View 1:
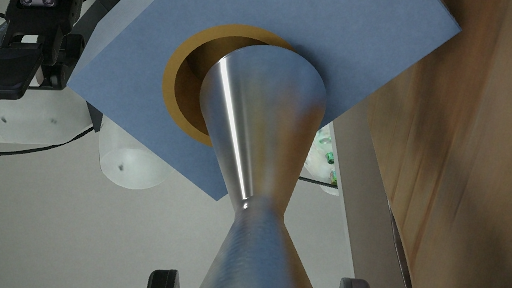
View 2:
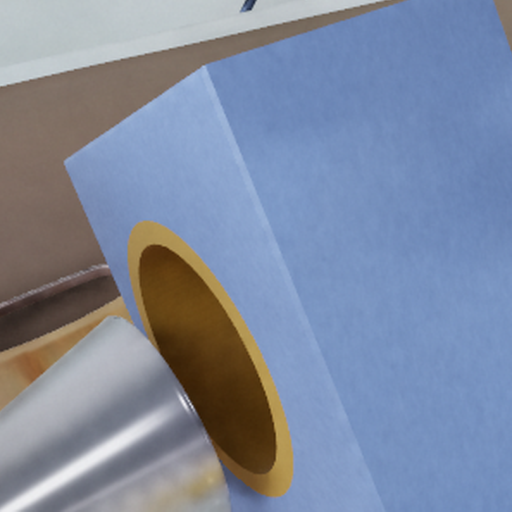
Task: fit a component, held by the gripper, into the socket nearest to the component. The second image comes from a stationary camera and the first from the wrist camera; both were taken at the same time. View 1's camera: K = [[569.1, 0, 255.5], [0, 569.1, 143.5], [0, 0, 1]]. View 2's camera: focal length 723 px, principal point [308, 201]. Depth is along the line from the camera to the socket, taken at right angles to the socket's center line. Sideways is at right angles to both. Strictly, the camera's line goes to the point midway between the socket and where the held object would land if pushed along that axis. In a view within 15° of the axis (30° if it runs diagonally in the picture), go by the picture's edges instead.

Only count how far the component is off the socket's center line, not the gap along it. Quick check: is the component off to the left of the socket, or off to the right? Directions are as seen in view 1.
It's off to the right.

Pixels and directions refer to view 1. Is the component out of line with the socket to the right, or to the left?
right

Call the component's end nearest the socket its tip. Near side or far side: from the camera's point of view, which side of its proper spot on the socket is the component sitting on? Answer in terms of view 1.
Near side

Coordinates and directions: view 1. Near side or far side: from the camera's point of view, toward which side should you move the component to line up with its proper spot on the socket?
Far side
